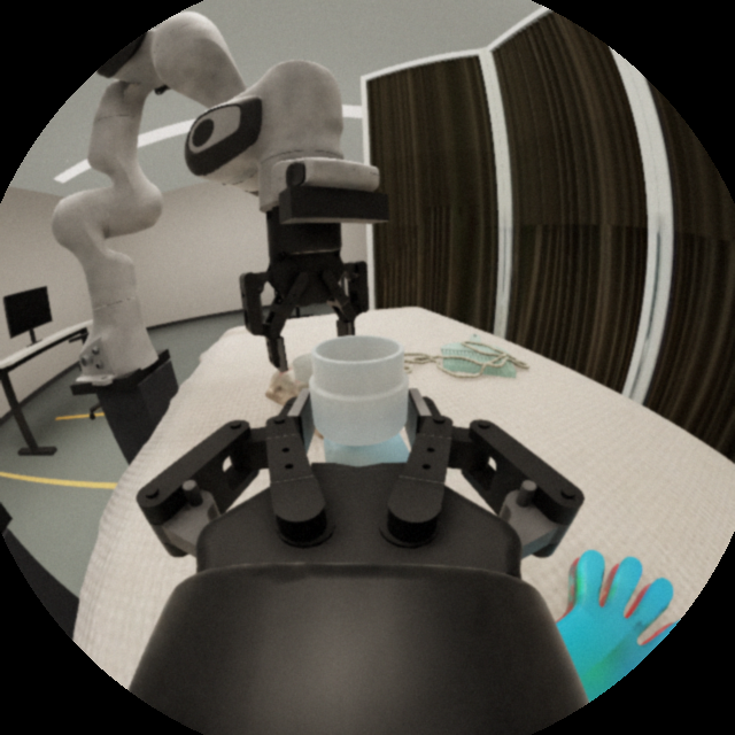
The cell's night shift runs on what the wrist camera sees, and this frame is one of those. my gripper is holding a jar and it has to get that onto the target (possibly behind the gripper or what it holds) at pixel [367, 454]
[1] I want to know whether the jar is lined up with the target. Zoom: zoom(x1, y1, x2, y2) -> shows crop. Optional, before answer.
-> zoom(240, 330, 490, 580)
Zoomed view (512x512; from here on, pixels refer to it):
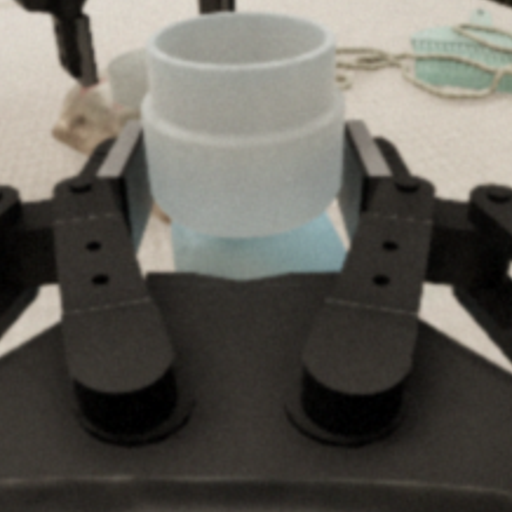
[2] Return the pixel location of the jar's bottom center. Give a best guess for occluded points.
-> (246, 183)
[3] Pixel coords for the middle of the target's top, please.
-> (260, 254)
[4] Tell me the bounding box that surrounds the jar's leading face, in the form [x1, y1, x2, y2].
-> [152, 139, 340, 240]
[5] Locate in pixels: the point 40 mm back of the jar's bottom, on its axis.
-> (240, 38)
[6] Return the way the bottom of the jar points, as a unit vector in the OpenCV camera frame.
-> [0.02, 0.93, 0.36]
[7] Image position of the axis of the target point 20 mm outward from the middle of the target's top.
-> (256, 199)
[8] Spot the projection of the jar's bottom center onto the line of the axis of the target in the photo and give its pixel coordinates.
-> (255, 176)
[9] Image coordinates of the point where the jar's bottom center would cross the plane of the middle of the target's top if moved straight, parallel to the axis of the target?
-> (251, 262)
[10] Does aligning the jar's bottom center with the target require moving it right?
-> Yes
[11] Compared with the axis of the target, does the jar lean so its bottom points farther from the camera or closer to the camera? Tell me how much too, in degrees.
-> Closer, 1 degree
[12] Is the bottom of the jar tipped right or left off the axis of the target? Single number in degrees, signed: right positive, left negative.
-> -1
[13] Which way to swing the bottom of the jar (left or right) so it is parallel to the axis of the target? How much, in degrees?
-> Right, 1 degree
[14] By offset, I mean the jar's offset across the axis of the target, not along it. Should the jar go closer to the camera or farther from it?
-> Farther
